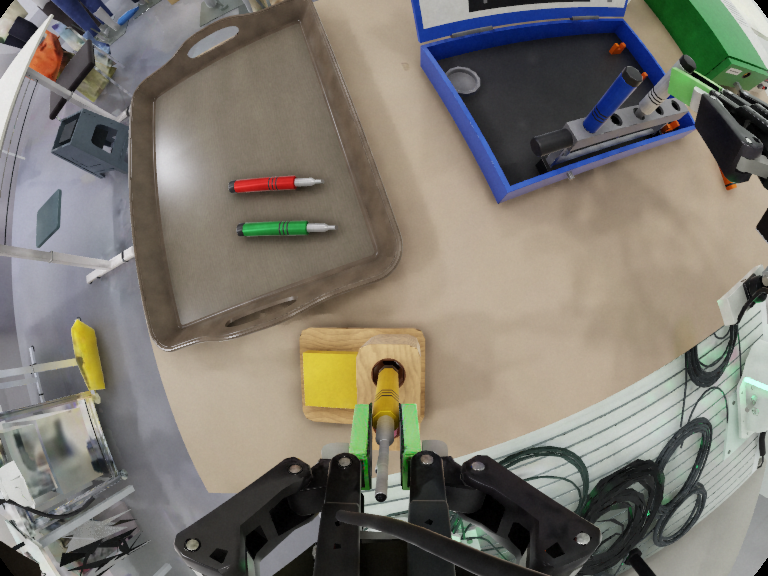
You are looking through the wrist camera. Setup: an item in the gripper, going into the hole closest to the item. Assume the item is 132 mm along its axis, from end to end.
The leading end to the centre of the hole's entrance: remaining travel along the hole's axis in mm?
Hard to tell when looking along the axis: roughly 0 to 19 mm. A look from the side would settle it.

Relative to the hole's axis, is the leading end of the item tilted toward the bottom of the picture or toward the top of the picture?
up

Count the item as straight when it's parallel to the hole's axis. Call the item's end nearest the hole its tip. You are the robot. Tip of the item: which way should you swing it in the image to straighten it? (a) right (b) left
a

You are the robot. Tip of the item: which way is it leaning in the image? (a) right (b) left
b
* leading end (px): [388, 373]
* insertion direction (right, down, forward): [0.09, 0.03, 1.00]
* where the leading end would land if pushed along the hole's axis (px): [389, 372]

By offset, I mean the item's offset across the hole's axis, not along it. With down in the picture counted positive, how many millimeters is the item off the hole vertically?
-1.9 mm

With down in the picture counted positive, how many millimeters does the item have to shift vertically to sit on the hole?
1.9 mm
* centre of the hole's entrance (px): [388, 375]
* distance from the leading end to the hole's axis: 2.0 mm
